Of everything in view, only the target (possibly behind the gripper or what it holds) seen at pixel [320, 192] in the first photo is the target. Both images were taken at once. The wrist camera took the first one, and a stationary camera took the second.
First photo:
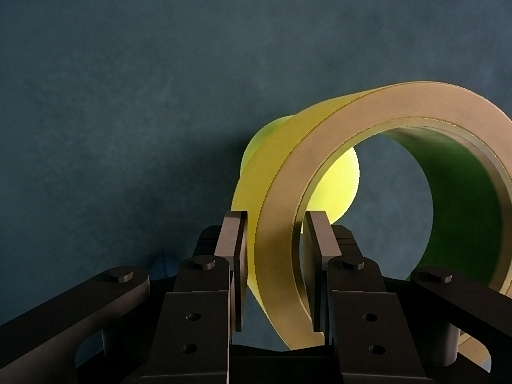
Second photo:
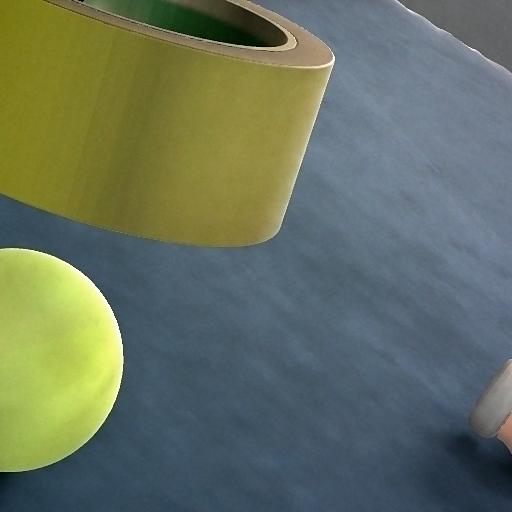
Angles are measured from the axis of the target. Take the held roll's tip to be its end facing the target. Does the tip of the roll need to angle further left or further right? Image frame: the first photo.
Further left

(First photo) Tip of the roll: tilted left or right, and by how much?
Right by 3°

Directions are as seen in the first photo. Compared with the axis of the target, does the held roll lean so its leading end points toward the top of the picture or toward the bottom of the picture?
down

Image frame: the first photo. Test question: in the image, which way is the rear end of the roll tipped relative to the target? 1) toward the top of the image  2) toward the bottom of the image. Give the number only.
1
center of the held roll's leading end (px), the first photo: (352, 218)
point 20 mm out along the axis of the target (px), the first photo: (337, 206)
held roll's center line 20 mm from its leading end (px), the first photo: (372, 226)
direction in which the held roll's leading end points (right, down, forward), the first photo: [-0.20, -0.11, 0.97]
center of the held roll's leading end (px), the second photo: (101, 169)
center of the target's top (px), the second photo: (53, 272)
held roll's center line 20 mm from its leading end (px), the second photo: (121, 100)
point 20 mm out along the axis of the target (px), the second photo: (80, 216)
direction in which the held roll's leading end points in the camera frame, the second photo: [-0.29, 0.91, 0.30]
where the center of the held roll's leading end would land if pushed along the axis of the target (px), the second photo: (52, 271)
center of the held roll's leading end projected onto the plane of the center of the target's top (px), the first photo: (320, 191)

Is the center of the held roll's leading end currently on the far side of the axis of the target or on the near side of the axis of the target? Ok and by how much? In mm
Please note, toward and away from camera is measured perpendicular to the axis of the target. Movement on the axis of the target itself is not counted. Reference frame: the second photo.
0.6 mm to the far side
